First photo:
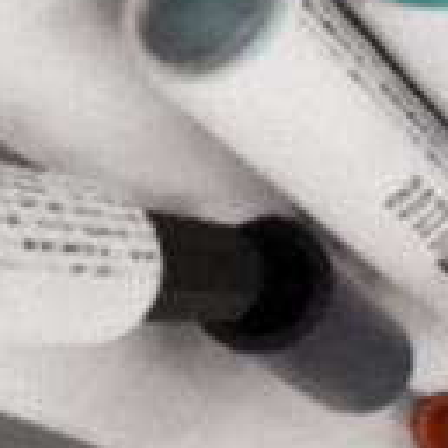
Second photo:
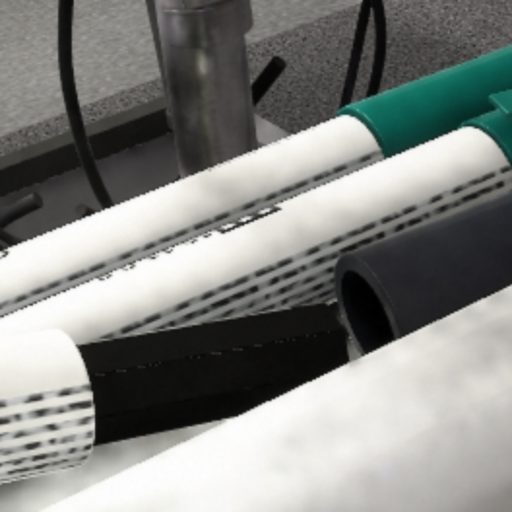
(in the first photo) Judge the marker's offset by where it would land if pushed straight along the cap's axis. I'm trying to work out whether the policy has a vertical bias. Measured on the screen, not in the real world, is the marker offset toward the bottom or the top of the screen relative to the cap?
Bottom

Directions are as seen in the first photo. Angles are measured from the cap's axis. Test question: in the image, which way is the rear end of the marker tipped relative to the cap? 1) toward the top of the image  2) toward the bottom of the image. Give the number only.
2

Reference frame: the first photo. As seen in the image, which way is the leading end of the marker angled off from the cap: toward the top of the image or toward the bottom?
top

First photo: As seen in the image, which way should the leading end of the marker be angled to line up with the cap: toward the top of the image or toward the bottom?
bottom

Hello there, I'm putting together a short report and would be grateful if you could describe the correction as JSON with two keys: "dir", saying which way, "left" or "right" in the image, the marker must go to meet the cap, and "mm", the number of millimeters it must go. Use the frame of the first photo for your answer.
{"dir": "right", "mm": 3}
